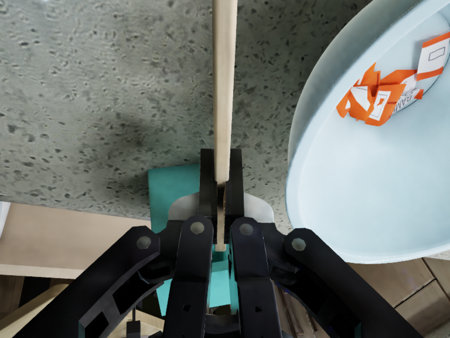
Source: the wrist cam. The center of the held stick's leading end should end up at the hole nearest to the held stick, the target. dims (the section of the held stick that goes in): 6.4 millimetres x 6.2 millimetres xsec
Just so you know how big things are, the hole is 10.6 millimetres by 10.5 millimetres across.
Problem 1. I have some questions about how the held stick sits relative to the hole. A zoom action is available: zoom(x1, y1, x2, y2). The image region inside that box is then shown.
zoom(150, 190, 250, 290)
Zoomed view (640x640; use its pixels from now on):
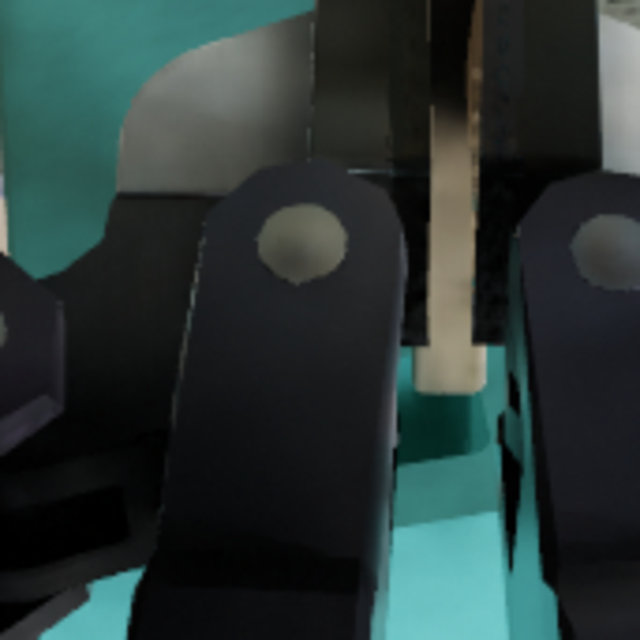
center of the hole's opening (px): (422,407)
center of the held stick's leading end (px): (448,362)
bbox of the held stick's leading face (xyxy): [411, 328, 485, 396]
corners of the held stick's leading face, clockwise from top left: (411,329), (483,328), (485,395), (412,396)
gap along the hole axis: 4.6 mm
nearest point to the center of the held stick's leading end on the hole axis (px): (422,376)
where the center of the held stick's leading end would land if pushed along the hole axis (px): (447,392)
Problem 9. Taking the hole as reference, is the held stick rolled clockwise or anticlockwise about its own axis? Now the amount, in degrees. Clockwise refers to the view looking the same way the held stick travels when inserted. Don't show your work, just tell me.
clockwise, 10°
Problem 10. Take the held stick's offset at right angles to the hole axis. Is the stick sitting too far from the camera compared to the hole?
Yes
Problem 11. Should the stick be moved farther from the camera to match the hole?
No
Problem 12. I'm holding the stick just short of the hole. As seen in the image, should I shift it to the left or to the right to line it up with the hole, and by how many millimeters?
To the left, 2.2 mm
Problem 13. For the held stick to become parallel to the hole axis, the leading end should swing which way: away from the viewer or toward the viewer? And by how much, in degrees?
toward, 7°
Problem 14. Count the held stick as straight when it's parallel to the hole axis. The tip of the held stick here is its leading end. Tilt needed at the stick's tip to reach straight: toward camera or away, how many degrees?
Toward, 7°
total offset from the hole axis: 2.6 mm
